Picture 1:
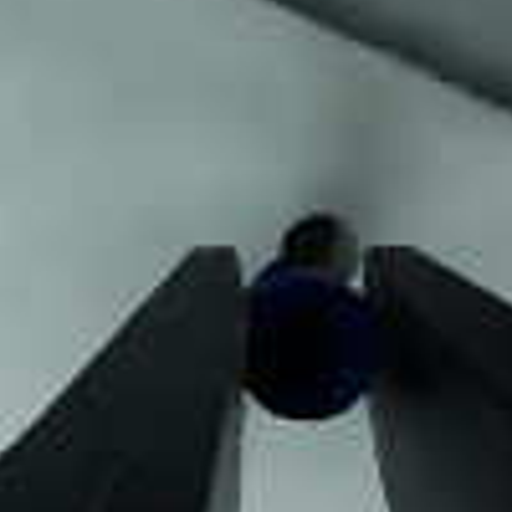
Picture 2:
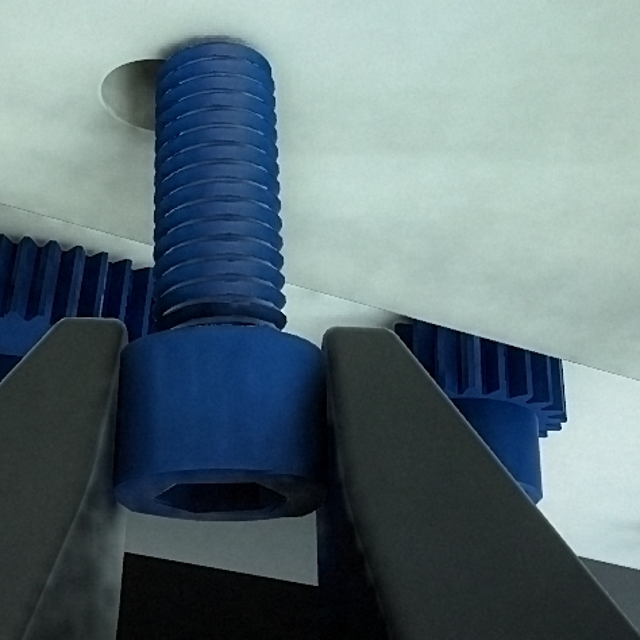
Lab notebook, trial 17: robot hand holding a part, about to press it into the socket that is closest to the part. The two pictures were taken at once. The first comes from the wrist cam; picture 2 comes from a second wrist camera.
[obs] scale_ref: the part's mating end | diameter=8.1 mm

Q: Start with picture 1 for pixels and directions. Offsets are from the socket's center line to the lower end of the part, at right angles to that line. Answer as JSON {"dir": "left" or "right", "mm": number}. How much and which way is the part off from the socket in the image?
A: {"dir": "left", "mm": 4}
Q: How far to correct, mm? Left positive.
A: -4 mm
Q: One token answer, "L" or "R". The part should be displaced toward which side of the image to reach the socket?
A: R
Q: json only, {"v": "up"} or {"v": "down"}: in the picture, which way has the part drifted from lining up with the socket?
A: {"v": "down"}
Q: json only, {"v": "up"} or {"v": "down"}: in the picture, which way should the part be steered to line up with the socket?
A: {"v": "up"}
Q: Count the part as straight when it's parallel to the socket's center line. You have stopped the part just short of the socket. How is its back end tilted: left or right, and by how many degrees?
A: Left, 6°
